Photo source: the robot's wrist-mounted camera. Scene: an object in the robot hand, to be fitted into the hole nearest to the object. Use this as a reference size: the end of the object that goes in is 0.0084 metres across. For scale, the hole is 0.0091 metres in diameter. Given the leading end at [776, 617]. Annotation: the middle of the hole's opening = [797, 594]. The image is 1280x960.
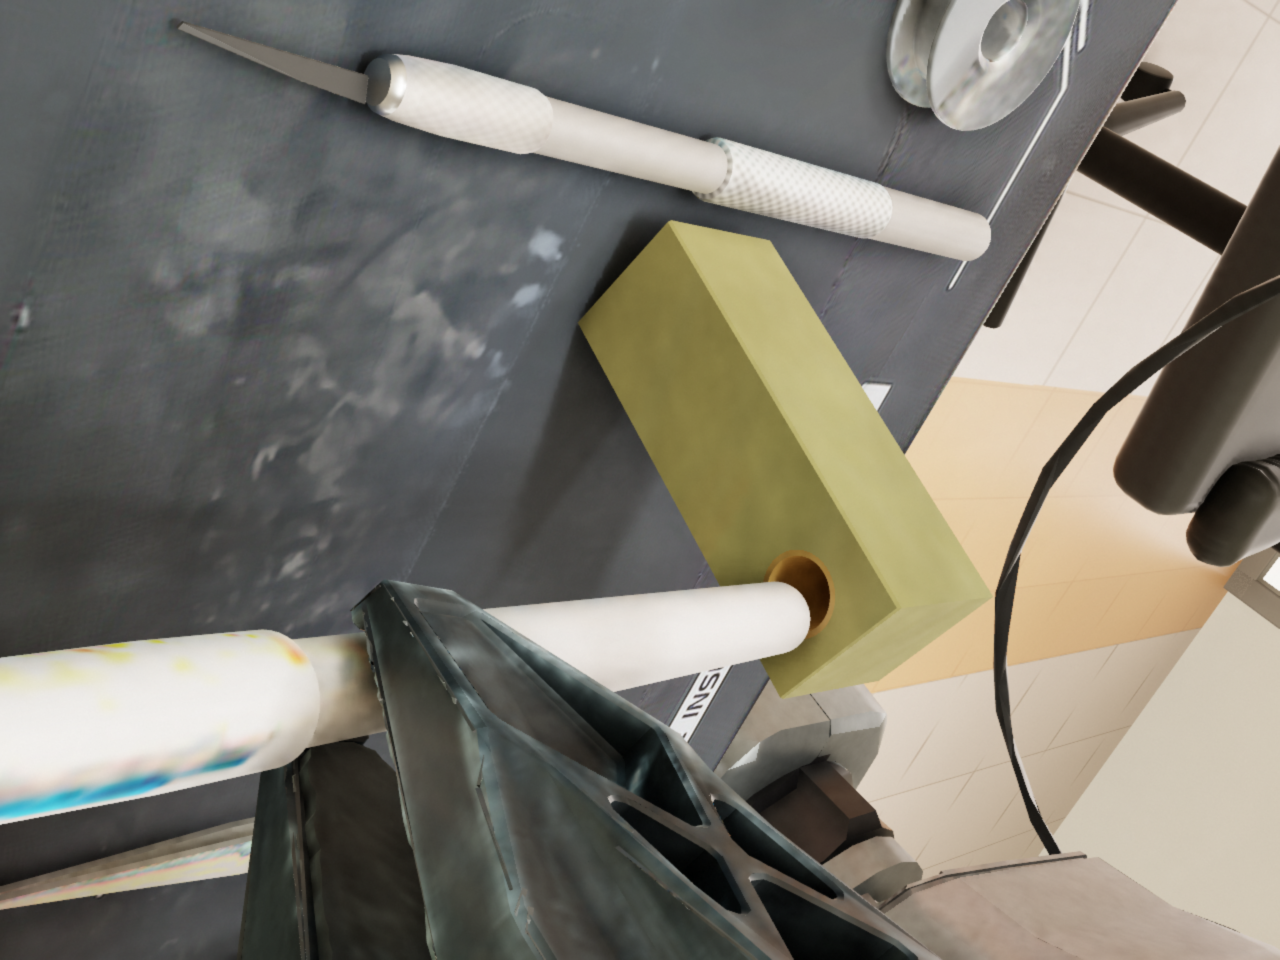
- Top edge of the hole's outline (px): [793, 555]
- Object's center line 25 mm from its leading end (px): [690, 631]
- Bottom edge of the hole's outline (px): [802, 633]
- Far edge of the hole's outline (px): [767, 597]
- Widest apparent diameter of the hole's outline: 78 px
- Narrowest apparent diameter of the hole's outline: 62 px
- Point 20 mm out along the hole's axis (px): [687, 605]
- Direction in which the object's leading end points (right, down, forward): [0.43, 0.03, 0.90]
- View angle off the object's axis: 21 deg
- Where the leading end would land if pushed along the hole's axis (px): [788, 616]

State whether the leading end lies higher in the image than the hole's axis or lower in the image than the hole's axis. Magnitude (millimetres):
2 mm lower

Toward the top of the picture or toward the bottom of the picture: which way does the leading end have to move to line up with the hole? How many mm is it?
2 mm up

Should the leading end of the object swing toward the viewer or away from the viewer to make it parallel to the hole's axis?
Toward

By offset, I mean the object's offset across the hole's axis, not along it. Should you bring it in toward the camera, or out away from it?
In toward the camera
